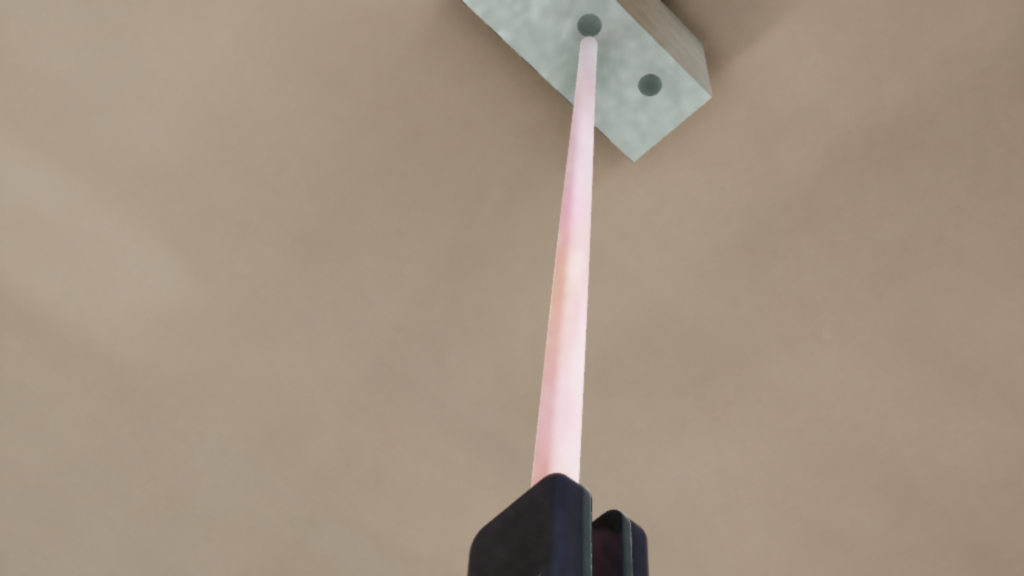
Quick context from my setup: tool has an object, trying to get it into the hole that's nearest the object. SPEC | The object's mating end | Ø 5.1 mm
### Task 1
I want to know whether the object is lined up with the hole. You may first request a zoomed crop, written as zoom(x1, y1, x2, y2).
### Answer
zoom(540, 0, 640, 100)
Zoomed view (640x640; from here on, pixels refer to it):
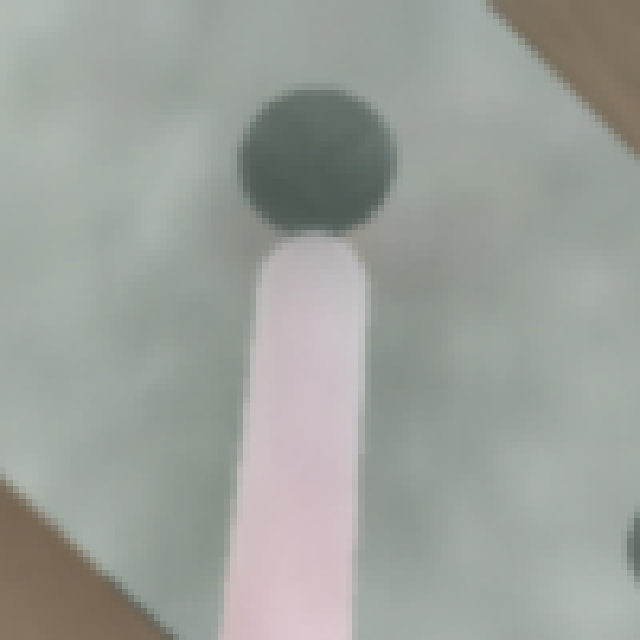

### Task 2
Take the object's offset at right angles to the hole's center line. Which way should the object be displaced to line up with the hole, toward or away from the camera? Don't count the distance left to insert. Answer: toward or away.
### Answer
toward

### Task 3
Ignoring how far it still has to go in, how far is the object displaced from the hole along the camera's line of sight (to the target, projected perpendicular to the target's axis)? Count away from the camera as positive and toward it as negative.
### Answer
+4 mm

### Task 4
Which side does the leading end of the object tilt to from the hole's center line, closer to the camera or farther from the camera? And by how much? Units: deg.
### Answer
1° closer

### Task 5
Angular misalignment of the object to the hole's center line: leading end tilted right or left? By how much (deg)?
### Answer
1° right

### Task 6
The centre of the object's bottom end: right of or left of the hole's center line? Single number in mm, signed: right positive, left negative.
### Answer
0

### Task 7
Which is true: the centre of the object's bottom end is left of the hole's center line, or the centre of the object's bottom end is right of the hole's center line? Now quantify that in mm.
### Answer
0 mm
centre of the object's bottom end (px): [314, 268]
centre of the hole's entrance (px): [317, 163]
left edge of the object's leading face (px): [263, 268]
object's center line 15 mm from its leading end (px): [303, 411]
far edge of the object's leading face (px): [313, 316]
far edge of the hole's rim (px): [315, 238]
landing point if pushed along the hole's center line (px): [314, 259]
